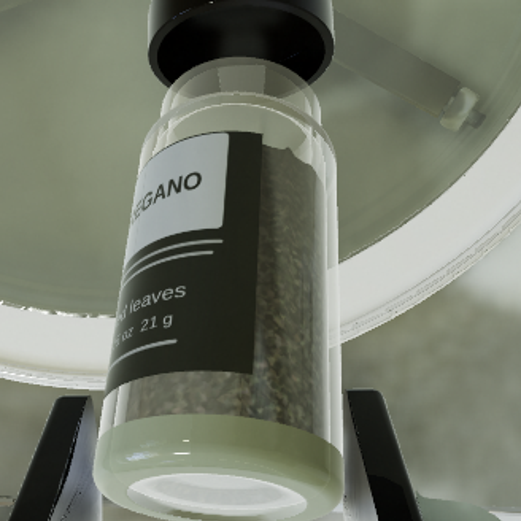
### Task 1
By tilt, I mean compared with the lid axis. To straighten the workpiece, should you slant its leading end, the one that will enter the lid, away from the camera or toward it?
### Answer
toward

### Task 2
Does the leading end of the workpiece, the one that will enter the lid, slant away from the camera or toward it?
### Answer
away

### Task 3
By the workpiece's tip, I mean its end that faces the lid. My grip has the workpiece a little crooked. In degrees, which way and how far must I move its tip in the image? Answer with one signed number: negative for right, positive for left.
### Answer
4°
